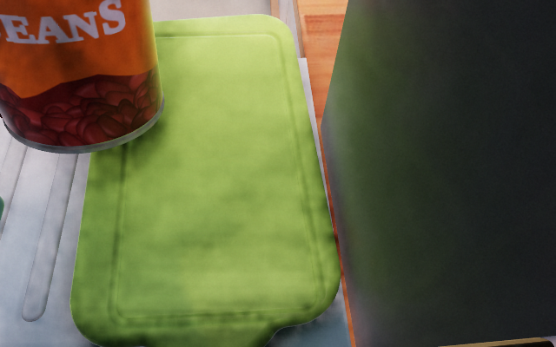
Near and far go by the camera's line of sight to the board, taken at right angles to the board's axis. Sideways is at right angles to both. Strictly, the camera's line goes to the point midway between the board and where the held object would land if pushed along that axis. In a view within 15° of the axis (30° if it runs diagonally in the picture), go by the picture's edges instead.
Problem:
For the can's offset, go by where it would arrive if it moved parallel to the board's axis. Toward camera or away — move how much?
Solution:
23 mm toward the camera.

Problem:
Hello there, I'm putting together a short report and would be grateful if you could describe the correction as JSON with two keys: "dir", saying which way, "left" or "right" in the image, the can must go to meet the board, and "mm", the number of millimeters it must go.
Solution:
{"dir": "right", "mm": 27}

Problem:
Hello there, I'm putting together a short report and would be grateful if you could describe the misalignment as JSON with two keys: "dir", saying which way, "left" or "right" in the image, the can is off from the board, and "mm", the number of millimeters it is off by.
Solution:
{"dir": "left", "mm": 27}

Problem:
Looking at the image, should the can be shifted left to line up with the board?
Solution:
No

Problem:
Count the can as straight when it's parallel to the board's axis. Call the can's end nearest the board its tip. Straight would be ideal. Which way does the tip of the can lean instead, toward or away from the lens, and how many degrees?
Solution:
Toward the lens, 11°

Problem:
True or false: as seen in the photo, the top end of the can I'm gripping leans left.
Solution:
False

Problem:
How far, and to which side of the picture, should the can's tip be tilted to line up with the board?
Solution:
12° to the right
